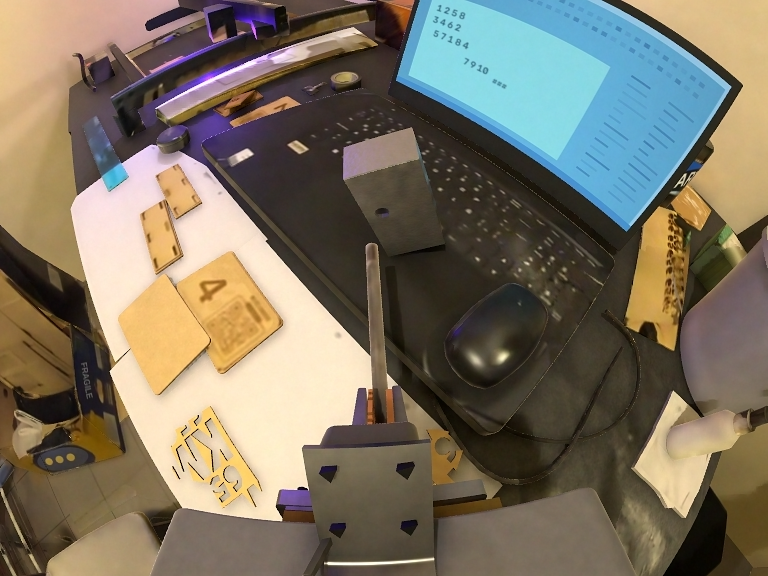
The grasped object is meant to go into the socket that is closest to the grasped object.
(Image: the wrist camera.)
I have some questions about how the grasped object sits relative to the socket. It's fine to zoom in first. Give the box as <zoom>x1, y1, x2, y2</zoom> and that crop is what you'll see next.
<zoom>320, 200, 430, 310</zoom>
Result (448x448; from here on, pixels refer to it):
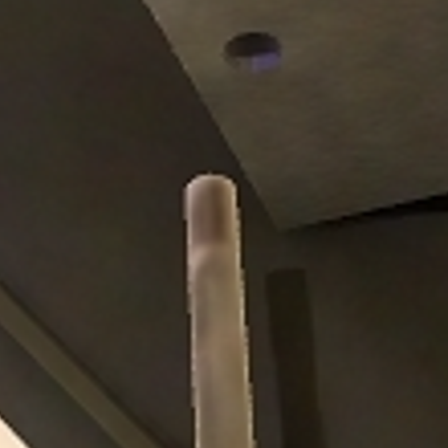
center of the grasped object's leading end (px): (210, 190)
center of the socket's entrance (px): (252, 52)
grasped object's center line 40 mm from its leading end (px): (222, 401)
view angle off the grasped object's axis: 49°
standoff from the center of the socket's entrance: 31 mm
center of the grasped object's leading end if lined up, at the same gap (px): (265, 195)
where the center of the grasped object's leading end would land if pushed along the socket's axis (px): (201, 46)
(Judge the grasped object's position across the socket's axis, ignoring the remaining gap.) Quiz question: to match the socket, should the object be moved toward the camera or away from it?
Away from it
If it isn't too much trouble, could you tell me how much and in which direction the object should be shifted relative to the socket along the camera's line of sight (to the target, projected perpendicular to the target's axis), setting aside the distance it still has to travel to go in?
3 mm away from the camera
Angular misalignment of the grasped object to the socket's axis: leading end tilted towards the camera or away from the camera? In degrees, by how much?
away, 5°
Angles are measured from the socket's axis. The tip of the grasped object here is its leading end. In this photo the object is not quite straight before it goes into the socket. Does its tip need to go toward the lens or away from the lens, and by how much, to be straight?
Toward the lens, 5°
